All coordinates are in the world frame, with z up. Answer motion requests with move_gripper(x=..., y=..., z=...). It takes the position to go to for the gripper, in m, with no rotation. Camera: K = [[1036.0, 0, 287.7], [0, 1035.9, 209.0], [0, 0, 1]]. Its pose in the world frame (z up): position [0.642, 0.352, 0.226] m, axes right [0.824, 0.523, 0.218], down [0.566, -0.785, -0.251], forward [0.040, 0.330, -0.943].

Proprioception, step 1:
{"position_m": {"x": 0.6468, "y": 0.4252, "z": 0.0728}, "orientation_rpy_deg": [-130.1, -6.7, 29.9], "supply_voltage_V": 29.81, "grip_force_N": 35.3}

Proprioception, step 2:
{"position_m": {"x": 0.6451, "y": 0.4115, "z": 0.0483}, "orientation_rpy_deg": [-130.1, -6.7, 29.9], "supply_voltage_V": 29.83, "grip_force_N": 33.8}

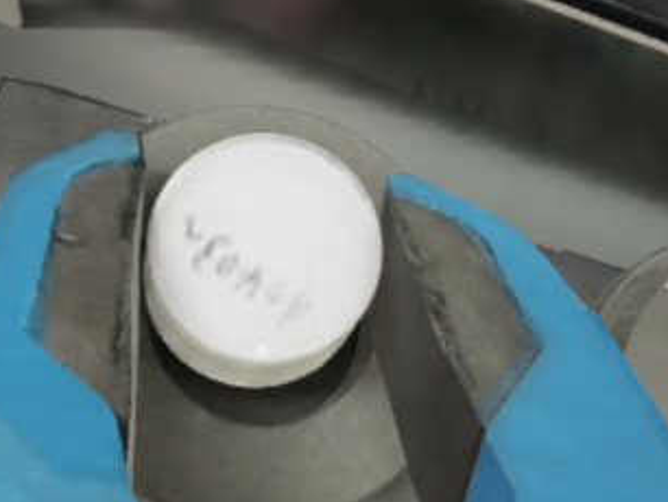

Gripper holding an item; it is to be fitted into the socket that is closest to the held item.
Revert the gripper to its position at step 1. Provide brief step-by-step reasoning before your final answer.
Now at {"x": 0.6451, "y": 0.4115, "z": 0.0483}
Move by {"x": 0.0017, "y": 0.0137, "z": 0.0245}
x: 0.6451 + 0.0017 = 0.6468
y: 0.4115 + 0.0137 = 0.4252
z: 0.0483 + 0.0245 = 0.0728
Final answer: move_gripper(x=0.6468, y=0.4252, z=0.0728)
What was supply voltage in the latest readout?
29.83 V
